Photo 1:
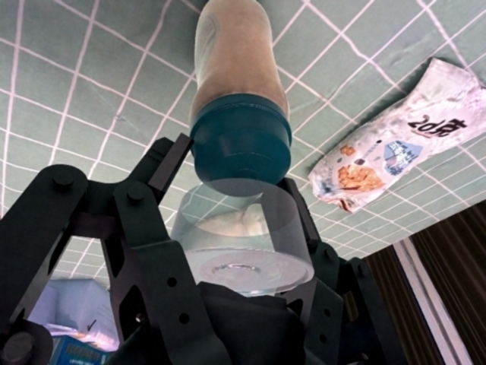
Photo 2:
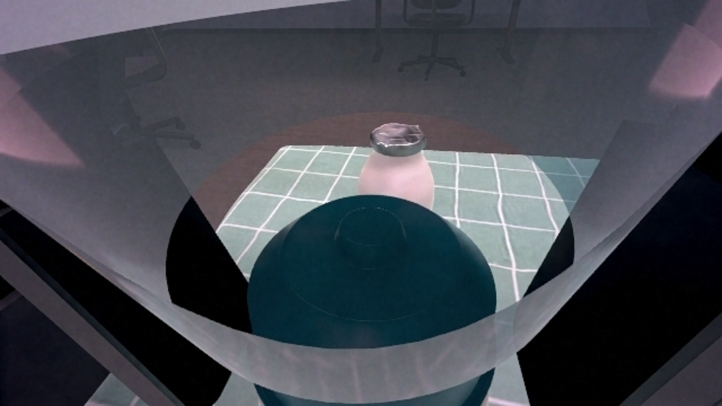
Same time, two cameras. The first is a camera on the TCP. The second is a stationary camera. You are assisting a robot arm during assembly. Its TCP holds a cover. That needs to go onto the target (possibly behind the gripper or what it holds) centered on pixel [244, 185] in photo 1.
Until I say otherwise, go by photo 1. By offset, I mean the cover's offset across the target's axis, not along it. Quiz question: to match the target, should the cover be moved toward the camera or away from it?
Toward it

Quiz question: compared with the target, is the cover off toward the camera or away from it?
Away from it

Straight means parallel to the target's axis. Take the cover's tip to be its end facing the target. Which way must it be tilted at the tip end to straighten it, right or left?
left

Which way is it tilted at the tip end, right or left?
right

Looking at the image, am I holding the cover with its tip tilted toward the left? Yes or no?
No

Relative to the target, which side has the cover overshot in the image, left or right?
Left

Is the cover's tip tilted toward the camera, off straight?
Yes.

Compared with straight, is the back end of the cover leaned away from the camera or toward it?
Away from the camera

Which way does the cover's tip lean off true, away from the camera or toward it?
Toward
